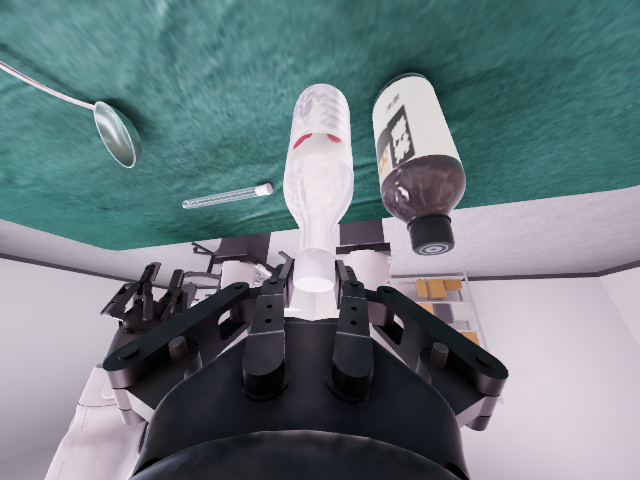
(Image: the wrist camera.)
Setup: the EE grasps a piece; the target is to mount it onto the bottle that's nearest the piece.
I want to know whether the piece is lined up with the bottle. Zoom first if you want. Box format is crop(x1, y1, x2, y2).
crop(290, 210, 390, 310)
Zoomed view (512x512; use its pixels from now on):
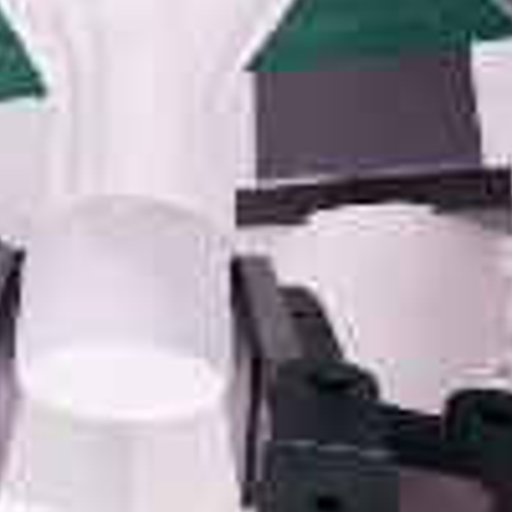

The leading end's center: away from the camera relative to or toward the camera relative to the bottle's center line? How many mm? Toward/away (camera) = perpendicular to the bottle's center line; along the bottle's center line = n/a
Unclear from this view: probably between 7 mm toward and 3 mm away. I'd look again from closer, or from another side.

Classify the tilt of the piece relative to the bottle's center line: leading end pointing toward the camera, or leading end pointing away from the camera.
away

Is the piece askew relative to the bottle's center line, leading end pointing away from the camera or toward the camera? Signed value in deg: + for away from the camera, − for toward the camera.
10

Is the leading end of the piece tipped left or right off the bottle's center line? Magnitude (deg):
0°
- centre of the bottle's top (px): (130, 221)
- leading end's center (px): (128, 252)
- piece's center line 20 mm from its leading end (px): (123, 372)
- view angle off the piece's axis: 61°
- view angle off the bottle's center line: 69°
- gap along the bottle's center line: 5 mm
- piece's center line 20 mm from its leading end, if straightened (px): (122, 379)
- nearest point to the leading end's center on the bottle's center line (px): (129, 253)
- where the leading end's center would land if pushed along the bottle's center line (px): (129, 220)
